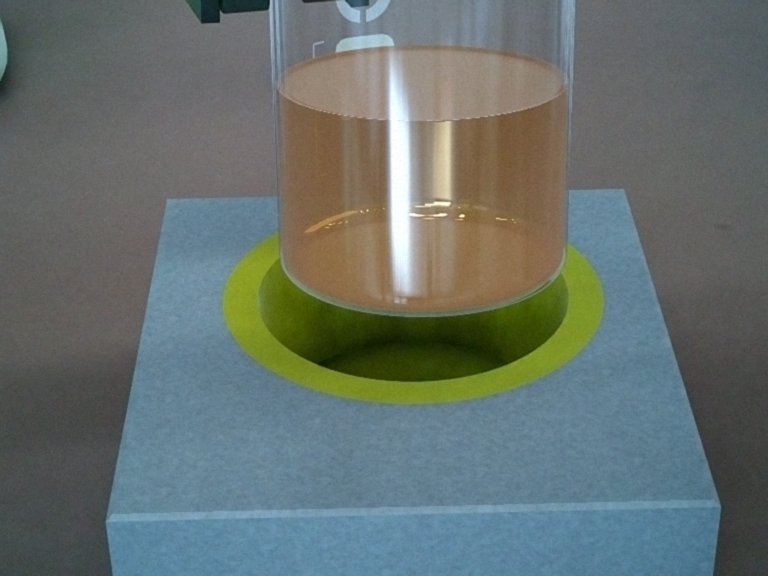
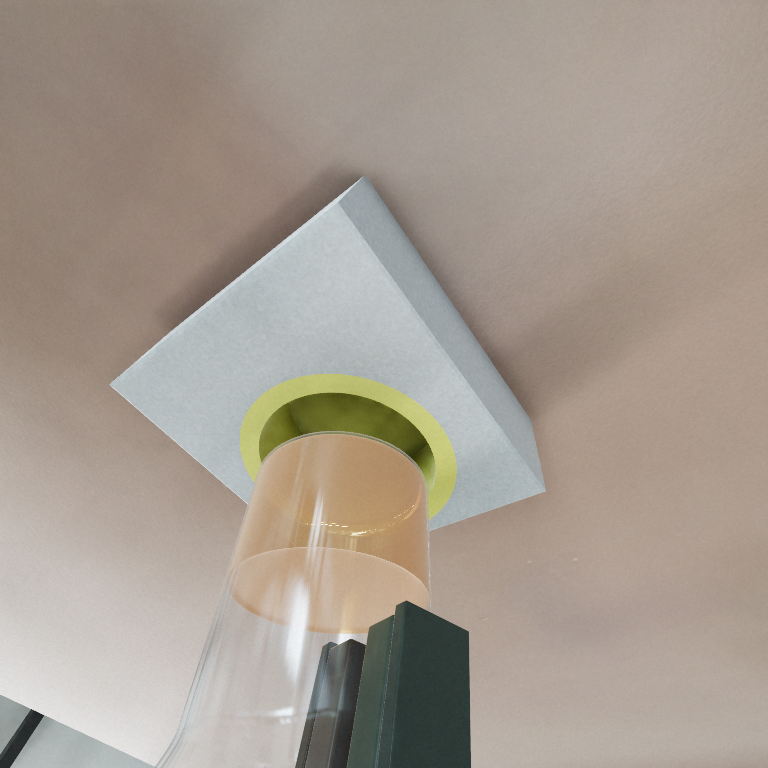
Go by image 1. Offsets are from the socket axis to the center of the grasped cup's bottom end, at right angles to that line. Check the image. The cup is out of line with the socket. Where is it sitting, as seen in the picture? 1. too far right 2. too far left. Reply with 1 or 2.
1

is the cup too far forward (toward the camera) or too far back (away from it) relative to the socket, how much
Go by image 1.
too far back, 3.4 mm

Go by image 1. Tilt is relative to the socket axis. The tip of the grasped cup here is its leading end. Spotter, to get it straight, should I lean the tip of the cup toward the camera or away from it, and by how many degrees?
Away from the camera, 10°
